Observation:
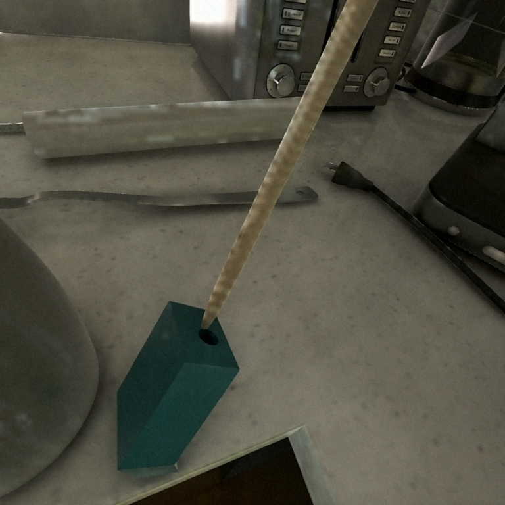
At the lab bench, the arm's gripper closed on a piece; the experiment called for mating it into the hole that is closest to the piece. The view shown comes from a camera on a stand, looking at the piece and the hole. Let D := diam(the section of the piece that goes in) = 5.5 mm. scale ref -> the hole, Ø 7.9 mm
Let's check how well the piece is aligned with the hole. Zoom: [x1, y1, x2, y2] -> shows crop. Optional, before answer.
[150, 270, 250, 370]
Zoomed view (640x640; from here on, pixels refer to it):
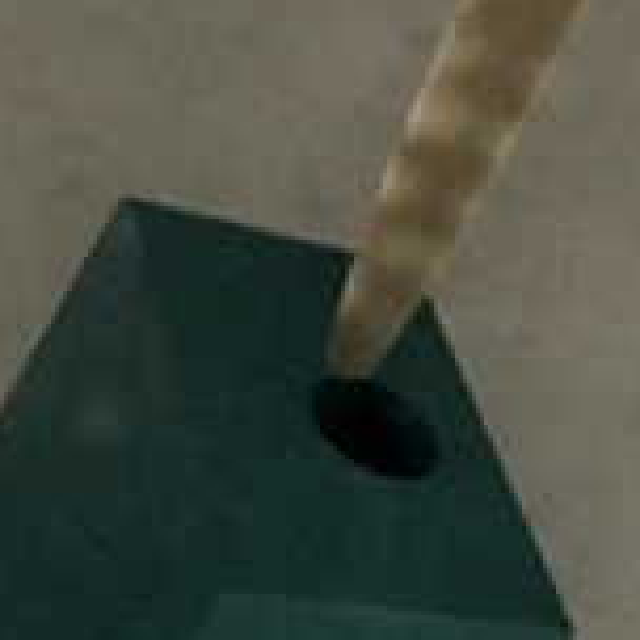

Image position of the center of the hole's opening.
(375, 425)

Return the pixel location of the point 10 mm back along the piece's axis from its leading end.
(413, 227)

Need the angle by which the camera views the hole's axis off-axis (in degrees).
58 deg

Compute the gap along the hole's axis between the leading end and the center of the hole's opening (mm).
2.1 mm

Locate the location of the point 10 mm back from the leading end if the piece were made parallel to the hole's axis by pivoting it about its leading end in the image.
(436, 222)

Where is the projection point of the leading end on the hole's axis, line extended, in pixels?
(393, 396)

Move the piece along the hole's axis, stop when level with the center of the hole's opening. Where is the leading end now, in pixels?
(327, 397)

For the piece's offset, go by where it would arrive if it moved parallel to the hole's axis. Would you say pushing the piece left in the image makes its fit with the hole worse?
Yes

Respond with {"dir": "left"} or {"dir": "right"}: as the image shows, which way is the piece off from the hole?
{"dir": "left"}

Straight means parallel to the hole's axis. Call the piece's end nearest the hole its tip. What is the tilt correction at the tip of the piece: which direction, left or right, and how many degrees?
Left, 5°

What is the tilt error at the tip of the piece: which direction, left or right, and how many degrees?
Right, 5°

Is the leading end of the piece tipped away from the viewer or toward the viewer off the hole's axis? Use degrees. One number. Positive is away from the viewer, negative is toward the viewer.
9
